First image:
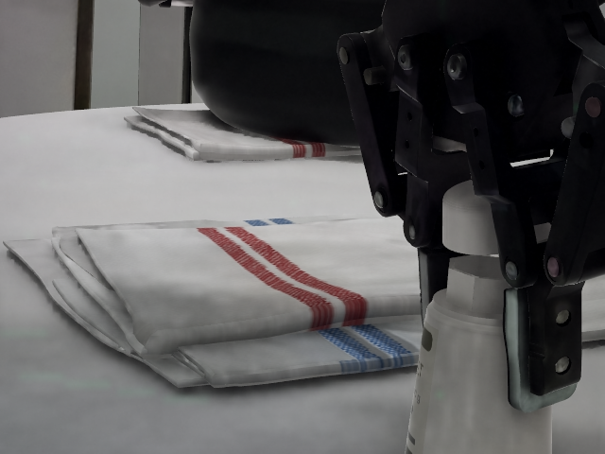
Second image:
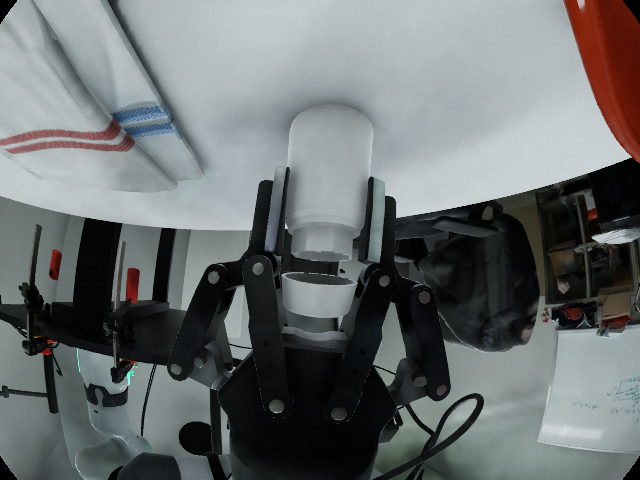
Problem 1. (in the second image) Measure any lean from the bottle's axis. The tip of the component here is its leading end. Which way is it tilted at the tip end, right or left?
right

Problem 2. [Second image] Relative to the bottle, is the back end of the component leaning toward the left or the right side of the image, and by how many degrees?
Toward the left side, 2 degrees

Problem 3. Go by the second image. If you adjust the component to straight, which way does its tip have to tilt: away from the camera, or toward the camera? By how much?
Away from the camera, 13 degrees

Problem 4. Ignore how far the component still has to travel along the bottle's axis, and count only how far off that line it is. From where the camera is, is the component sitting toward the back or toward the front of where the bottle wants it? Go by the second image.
front

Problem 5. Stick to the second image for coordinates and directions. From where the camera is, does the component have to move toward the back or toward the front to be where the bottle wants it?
back
